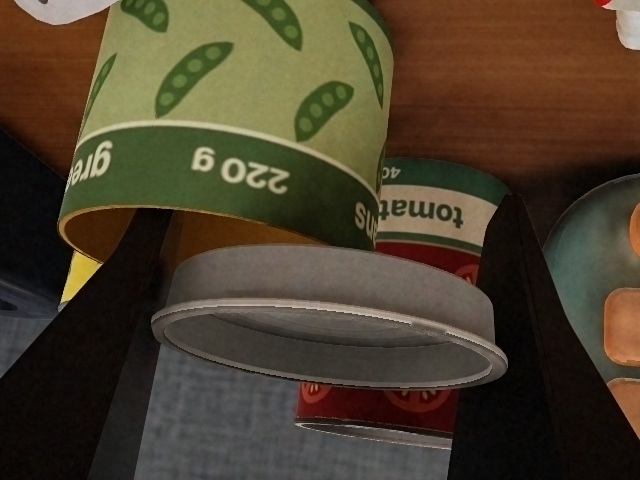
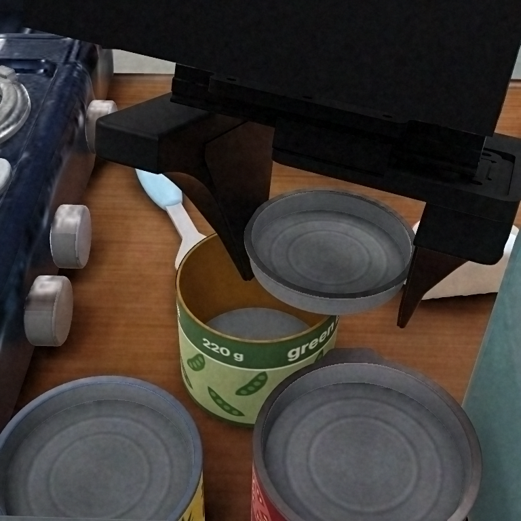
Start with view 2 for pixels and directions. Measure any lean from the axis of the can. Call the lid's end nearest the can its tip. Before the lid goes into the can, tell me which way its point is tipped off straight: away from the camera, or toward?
Toward
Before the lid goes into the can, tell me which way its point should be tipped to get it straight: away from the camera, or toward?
Away
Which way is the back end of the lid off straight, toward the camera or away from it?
Away from the camera, by 3°.
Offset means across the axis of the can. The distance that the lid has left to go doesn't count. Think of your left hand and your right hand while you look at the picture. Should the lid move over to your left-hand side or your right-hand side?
It should move over to the left-hand side.
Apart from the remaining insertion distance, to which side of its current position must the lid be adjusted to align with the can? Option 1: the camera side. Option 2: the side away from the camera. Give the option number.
1
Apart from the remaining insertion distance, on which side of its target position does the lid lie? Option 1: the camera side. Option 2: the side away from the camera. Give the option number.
2
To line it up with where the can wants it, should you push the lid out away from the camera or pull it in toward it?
Pull in
